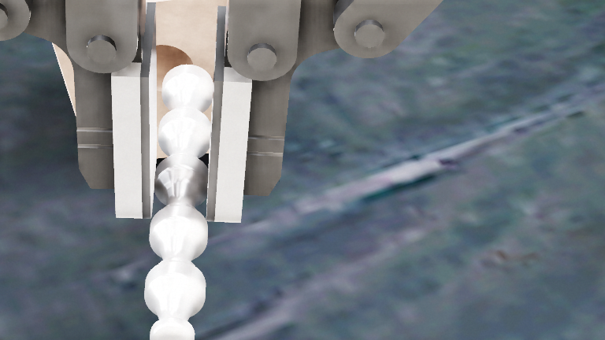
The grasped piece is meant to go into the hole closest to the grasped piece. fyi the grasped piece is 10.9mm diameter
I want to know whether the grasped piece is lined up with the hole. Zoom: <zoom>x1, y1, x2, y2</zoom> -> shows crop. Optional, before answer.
<zoom>100, 0, 430, 330</zoom>
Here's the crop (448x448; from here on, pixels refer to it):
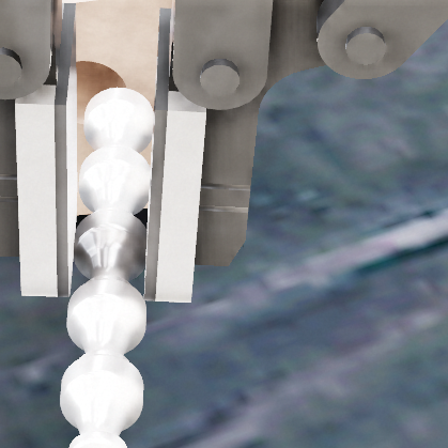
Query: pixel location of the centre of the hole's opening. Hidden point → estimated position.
(86, 93)
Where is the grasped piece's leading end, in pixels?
(119, 115)
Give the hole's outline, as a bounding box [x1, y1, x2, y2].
[45, 60, 127, 124]
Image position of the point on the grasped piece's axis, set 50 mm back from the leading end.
(107, 314)
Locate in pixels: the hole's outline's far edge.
(83, 124)
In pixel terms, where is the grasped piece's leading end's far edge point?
(116, 143)
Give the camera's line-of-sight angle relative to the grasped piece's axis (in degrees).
34 degrees
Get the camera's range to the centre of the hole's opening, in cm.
35.0 cm
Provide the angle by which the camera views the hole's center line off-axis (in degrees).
40 degrees
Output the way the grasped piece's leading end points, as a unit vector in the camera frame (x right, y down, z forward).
[-0.02, -0.60, 0.80]
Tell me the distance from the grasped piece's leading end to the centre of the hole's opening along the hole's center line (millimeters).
12.8 mm
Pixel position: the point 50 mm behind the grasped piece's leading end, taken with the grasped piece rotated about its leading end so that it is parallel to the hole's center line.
(99, 345)
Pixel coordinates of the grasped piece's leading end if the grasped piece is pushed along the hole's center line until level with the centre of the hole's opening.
(123, 64)
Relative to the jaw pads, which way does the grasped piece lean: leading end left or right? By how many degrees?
0 degrees
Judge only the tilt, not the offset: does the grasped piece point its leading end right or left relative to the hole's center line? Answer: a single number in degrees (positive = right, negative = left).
-1
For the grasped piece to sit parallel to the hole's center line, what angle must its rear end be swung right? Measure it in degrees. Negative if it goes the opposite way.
-1
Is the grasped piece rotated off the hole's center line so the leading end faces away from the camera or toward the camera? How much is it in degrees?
Away, 7 degrees
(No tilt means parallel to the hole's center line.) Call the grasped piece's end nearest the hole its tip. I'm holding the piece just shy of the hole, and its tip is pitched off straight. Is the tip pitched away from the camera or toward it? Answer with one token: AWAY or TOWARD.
AWAY
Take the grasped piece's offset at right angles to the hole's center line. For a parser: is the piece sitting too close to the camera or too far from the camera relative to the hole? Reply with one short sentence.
It is too close to the camera.
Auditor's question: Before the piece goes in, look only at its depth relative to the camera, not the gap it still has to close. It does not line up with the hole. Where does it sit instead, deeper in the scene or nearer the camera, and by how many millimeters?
Nearer the camera, 6.9 mm
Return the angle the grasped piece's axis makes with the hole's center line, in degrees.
7 degrees
